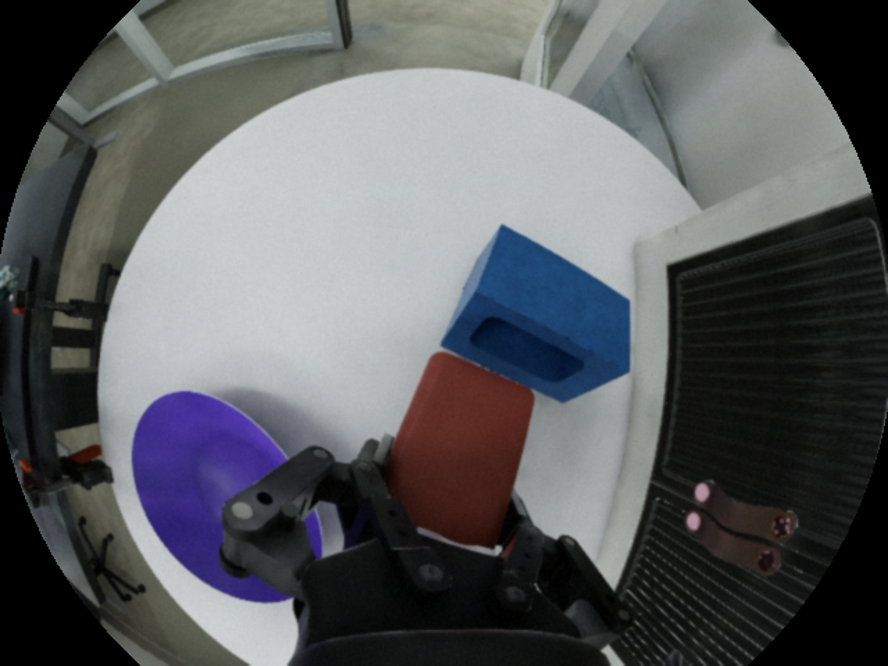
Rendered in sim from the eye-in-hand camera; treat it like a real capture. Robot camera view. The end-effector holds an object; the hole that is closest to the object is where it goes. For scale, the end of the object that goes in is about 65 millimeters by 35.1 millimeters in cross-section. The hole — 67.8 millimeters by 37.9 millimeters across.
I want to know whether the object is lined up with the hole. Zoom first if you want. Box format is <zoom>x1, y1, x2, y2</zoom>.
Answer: <zoom>290, 250, 660, 620</zoom>
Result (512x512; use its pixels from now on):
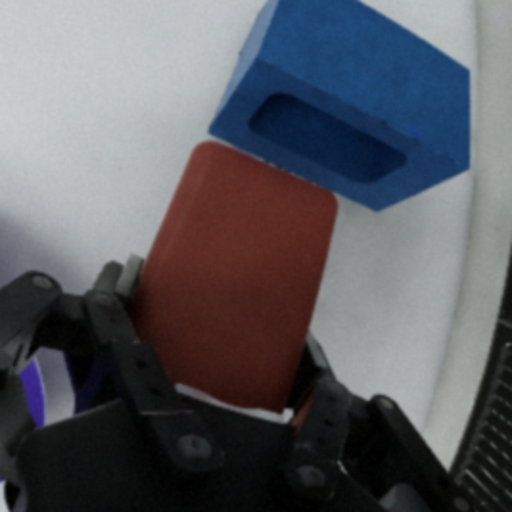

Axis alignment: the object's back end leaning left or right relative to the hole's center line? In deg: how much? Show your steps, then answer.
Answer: Leading end at (262, 176)
50 mm back along its center line: (226, 286)
If it were straight, that would be at (223, 286)
The difference has a component of 2.4 px right
At about 2.62 px/mm, that's 2.4 / 2.62 = 0.9 mm
Its back end leans asin(0.9 / 50) = 1° that way, so its leading end points left
So: Right, 1 deg

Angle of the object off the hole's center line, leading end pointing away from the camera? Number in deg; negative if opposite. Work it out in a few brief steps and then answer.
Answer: If it were straight, the object would be seen about 65° from end-on
It's seen about 63° from end-on
Its back end leans 65 - 63 = 2° towards the camera, so its leading end points away from the camera
So: 2

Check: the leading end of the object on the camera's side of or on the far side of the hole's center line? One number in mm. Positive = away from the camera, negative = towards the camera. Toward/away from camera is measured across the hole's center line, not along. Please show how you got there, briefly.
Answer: Leading end at (262, 176), hole at (327, 143)
Gap along the axis ≈ 20.1 mm
Pushed straight in, it lands at (275, 137)
Its miss has a component of 8.8 px away from the camera
Scale that way ≈ 1.18 px/mm
Offset = 8.8 / 1.18 = 7.5 mm
So: 7.5
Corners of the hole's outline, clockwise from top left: (275, 86), (415, 159), (365, 186), (242, 127)
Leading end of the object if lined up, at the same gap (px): (316, 184)
